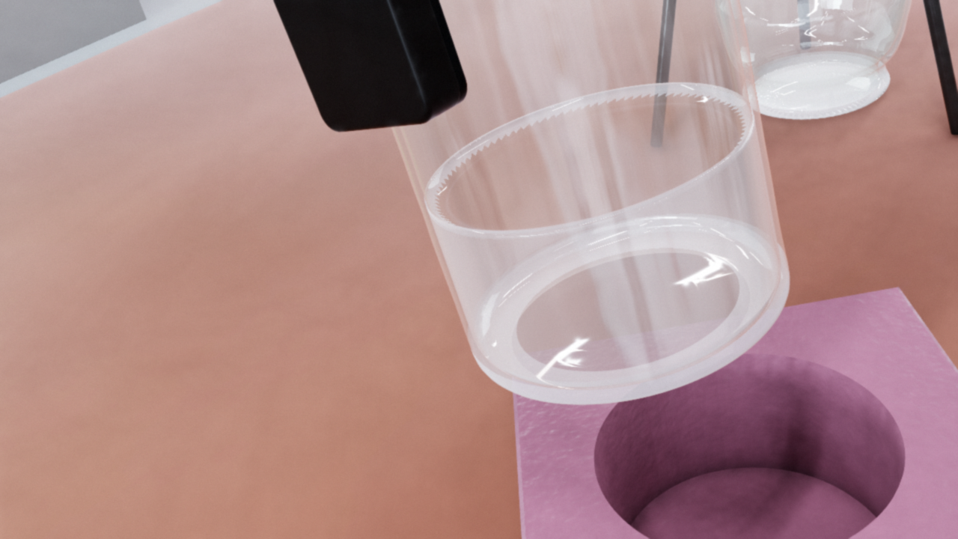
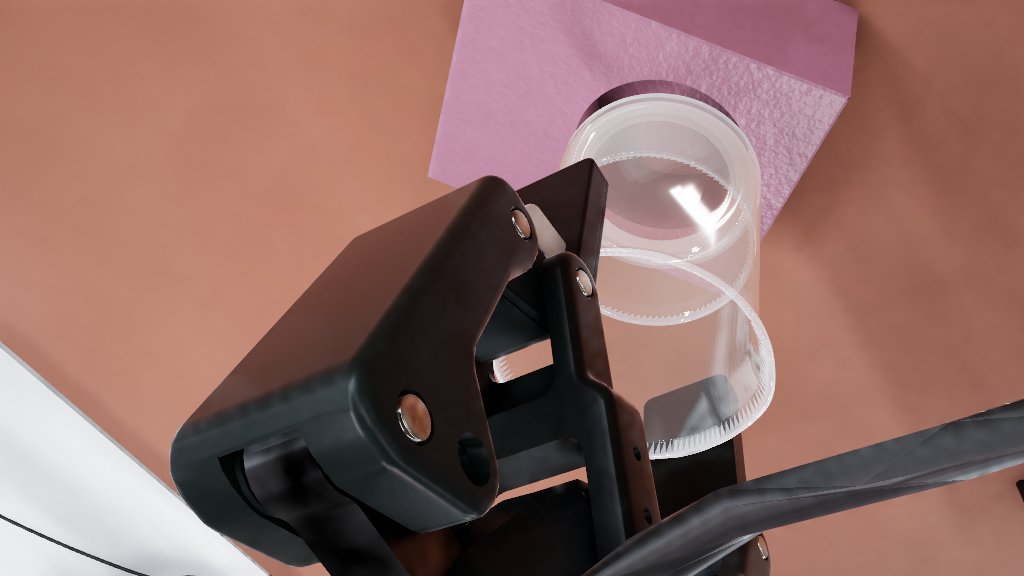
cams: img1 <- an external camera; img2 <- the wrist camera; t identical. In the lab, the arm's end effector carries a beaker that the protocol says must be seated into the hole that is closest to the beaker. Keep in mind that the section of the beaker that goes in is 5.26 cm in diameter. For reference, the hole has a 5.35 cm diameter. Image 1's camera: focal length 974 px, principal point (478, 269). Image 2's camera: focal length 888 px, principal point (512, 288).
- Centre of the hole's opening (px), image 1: (742, 445)
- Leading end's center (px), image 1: (627, 313)
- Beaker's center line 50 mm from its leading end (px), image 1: (548, 21)
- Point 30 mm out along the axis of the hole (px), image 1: (729, 308)
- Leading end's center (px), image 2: (659, 179)
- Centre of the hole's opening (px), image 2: (658, 159)
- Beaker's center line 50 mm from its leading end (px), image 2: (637, 298)
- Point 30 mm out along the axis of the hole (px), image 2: (637, 218)
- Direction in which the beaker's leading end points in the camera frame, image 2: [0.22, -0.62, 0.75]
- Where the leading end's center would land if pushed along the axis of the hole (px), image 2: (680, 117)
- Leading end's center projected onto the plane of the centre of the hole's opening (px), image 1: (650, 457)
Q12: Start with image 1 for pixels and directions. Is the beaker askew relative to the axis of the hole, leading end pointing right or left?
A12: Right
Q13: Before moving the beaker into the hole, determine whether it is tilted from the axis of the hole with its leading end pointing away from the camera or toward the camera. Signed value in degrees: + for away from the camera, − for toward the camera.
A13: -4
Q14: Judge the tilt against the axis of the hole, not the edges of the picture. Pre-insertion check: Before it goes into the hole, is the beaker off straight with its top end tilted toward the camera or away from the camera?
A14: Its top end is tilted 4° away from the camera.
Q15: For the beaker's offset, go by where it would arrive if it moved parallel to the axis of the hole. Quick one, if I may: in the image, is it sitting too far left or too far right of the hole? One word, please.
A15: left
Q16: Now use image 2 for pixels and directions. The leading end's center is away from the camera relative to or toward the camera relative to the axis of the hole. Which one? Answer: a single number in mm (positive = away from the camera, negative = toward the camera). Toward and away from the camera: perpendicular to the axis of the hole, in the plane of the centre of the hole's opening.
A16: -16.3
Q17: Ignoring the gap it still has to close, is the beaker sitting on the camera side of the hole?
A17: Yes
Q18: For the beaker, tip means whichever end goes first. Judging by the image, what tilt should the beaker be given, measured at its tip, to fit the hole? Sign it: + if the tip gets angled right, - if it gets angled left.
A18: 5°
